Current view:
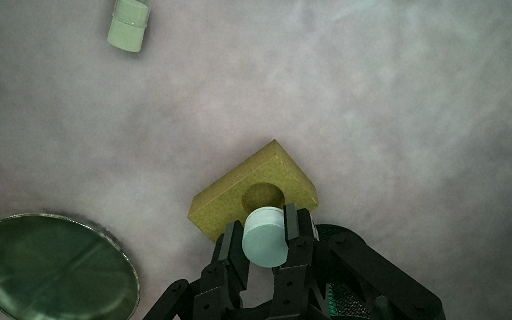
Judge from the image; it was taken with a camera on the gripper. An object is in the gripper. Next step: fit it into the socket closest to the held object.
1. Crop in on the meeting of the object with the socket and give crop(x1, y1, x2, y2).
crop(210, 140, 350, 280)
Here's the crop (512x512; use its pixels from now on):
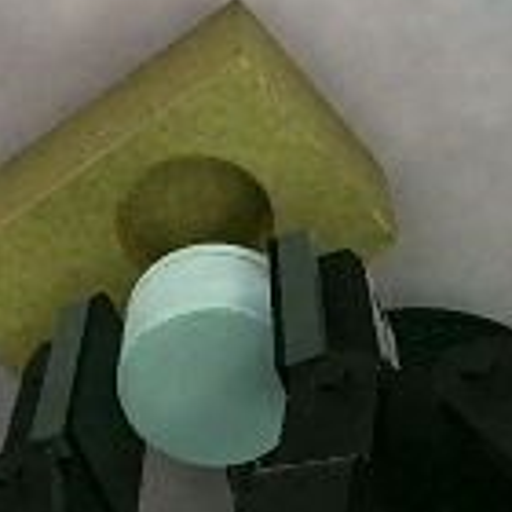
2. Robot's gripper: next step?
Swing the object's back end 2.8° right and 7.4° away from the camera, pivoting on its leading end. Shift the object 3.9 mm left and 3.2 mm away from the camera. Then guide it straight in.
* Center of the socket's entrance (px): (194, 223)
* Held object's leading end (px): (216, 324)
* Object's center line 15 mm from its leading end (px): (212, 373)
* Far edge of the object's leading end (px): (215, 402)
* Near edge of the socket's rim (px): (194, 154)
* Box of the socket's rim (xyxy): [114, 154, 274, 289]
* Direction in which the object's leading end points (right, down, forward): [0.07, -0.33, 0.94]
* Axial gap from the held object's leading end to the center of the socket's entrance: 35.3 mm
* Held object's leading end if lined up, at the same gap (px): (192, 340)
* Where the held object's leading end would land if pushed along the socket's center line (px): (215, 209)
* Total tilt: 7.9°
